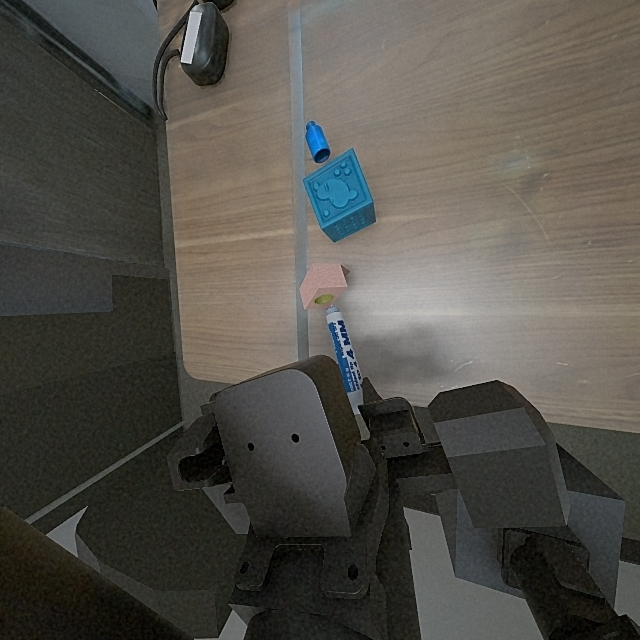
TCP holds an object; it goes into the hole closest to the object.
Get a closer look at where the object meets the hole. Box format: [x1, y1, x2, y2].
[280, 270, 380, 370]
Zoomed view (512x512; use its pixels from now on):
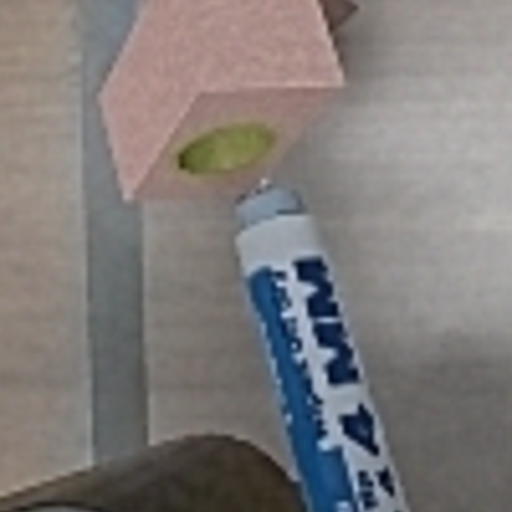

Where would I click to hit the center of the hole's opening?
[223, 151]

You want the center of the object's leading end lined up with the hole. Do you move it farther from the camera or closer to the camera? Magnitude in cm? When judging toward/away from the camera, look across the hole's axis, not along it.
Hard to tell from this view: somewhere between 1.6 cm closer and 0.6 cm closer. A closer look or another angle would help.

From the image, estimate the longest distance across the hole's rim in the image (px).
96 px

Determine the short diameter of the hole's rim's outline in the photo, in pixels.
39 px

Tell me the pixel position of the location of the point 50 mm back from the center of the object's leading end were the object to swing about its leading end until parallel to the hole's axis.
[333, 426]

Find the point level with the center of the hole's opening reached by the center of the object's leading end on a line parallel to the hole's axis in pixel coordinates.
[257, 167]

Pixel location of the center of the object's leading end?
[263, 186]

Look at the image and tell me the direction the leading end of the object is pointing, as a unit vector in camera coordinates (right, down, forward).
[-0.25, -0.92, 0.31]

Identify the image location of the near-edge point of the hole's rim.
[217, 131]
